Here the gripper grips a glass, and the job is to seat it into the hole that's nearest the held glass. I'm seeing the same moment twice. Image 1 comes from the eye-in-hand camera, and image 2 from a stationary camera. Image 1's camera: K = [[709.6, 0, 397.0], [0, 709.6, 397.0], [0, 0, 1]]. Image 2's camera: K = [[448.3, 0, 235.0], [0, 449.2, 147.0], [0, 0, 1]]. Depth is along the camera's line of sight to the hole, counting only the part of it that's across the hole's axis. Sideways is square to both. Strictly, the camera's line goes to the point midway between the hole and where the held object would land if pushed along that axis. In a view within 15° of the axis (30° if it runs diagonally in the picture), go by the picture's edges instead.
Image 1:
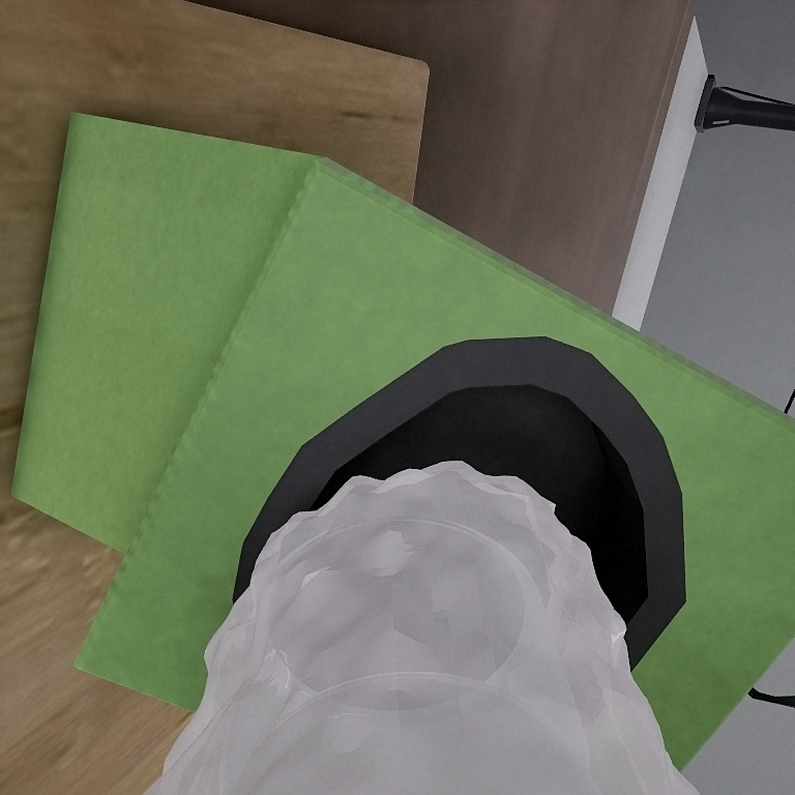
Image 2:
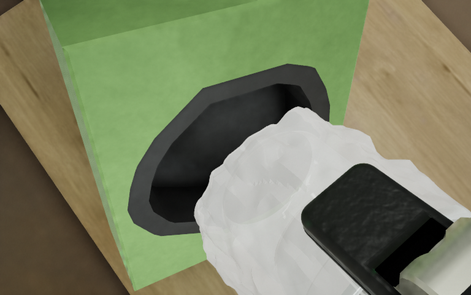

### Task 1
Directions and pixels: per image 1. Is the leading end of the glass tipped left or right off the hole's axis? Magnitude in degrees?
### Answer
Right, 1 degree
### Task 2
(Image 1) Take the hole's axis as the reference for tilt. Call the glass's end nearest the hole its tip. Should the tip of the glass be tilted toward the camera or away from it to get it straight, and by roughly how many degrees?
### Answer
Away from the camera, 7°
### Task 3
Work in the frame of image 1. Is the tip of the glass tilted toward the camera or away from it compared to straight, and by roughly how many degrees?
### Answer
Toward the camera, 7°
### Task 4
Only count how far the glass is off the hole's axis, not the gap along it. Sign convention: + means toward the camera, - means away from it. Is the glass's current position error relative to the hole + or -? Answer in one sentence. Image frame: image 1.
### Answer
The error is -.
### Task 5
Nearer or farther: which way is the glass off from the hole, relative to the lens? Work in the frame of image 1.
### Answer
Farther
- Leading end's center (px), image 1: (413, 612)
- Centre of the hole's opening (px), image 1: (473, 574)
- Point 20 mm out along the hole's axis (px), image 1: (496, 663)
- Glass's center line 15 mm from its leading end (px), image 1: (420, 695)
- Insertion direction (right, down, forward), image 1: [-0.04, -0.33, 0.94]
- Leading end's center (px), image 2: (263, 177)
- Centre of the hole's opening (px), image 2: (237, 161)
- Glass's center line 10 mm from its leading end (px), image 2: (282, 195)
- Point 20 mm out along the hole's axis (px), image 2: (269, 203)
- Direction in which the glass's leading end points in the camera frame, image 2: [-0.56, -0.52, 0.65]
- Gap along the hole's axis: 4.6 mm
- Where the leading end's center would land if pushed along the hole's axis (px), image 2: (256, 168)
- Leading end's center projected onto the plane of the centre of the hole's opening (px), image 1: (411, 594)
